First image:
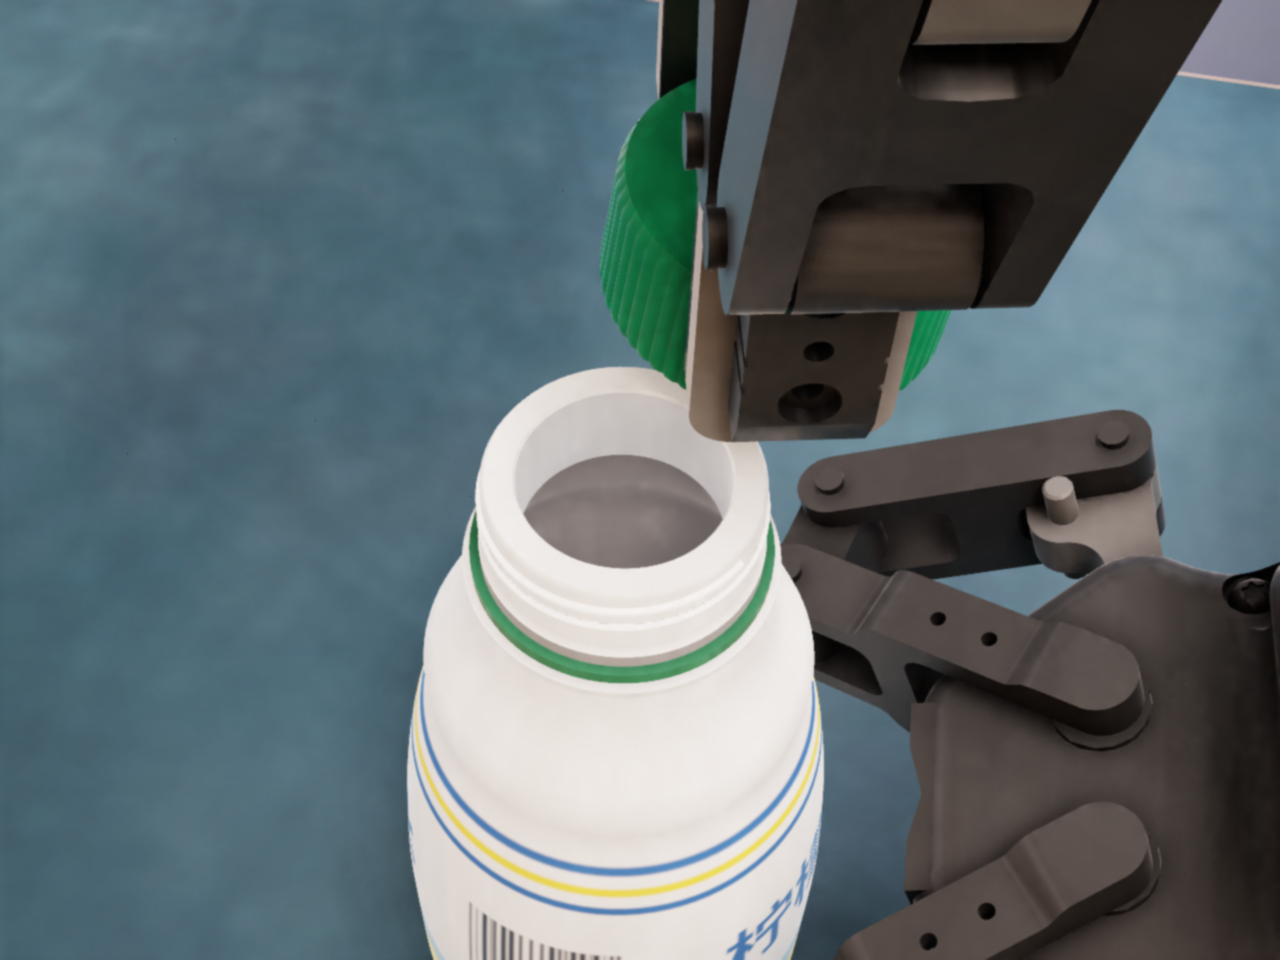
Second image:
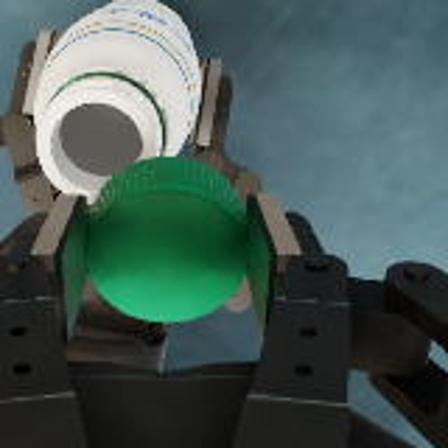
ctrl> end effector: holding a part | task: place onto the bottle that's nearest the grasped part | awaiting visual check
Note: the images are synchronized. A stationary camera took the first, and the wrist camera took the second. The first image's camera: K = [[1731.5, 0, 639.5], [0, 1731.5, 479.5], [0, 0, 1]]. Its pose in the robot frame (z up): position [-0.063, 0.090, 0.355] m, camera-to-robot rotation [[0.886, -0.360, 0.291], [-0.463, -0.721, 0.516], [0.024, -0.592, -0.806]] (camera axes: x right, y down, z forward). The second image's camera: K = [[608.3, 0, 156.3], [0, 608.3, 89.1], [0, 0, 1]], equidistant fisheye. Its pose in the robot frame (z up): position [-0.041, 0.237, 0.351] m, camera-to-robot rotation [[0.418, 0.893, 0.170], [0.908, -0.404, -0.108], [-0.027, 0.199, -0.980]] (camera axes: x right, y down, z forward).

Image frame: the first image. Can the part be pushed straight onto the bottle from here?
No. Tilt the part's back end 6 deg left, pivoting on its leading end. Move the part 15.7 mm left and 22.1 mm toward the camera. Then slide it straight on.
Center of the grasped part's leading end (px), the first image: [772, 284]
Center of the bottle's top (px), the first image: [624, 474]
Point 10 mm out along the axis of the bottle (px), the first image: [625, 422]
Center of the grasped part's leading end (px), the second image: [167, 226]
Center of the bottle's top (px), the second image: [96, 148]
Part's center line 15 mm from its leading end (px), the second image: [167, 257]
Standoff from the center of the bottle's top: 10.8 mm
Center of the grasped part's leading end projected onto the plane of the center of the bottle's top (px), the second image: [167, 210]
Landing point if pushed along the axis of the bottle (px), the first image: [764, 343]

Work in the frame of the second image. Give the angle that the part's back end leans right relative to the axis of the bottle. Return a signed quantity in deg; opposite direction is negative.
2
